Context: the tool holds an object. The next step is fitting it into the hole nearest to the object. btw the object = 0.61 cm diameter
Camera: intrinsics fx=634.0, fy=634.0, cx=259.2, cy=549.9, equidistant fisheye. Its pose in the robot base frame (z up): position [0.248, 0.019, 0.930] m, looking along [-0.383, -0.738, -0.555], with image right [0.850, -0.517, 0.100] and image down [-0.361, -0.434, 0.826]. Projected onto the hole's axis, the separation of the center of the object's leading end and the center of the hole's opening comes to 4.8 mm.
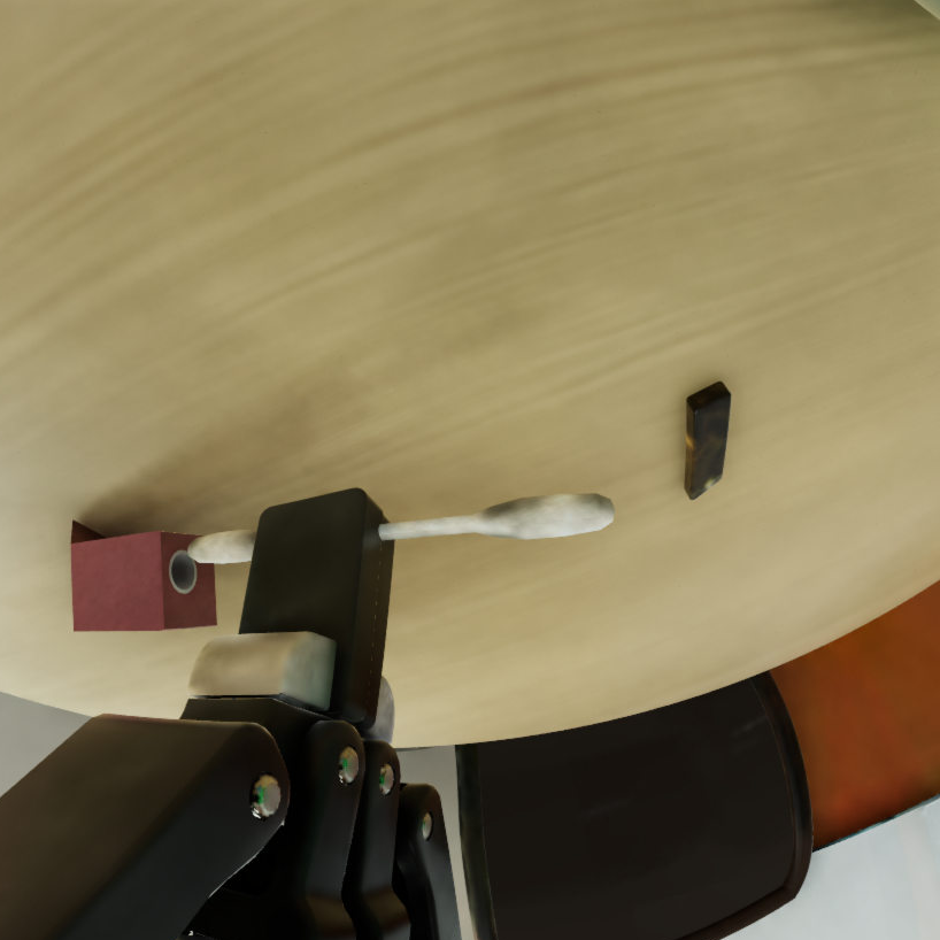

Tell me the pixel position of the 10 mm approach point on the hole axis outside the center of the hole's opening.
[221, 568]
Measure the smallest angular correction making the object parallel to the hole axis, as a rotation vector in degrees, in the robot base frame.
[1, 3, -4]
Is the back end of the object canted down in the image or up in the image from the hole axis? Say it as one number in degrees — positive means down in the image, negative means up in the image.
1
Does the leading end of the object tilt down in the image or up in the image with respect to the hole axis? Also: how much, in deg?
up, 1 deg
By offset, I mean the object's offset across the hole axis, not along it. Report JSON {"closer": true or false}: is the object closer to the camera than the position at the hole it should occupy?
{"closer": true}
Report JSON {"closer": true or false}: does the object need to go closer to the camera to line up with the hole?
{"closer": false}
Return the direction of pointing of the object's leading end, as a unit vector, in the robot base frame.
[-0.93, -0.08, -0.36]
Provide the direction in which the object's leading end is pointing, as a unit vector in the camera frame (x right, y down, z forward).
[-0.78, 0.07, 0.62]
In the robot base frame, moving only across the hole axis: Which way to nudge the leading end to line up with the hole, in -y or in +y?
-y
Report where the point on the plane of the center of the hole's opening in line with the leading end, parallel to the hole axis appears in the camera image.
[173, 552]
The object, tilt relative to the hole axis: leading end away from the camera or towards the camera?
away
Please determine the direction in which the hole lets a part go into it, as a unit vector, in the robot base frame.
[-0.95, 0.00, -0.31]
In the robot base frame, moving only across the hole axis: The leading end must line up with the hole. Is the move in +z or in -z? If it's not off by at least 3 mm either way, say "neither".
neither
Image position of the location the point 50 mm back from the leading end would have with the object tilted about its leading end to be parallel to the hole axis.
[427, 523]
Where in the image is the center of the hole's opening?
[183, 571]
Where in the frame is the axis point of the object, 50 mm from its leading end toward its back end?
[417, 528]
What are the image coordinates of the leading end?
[191, 550]
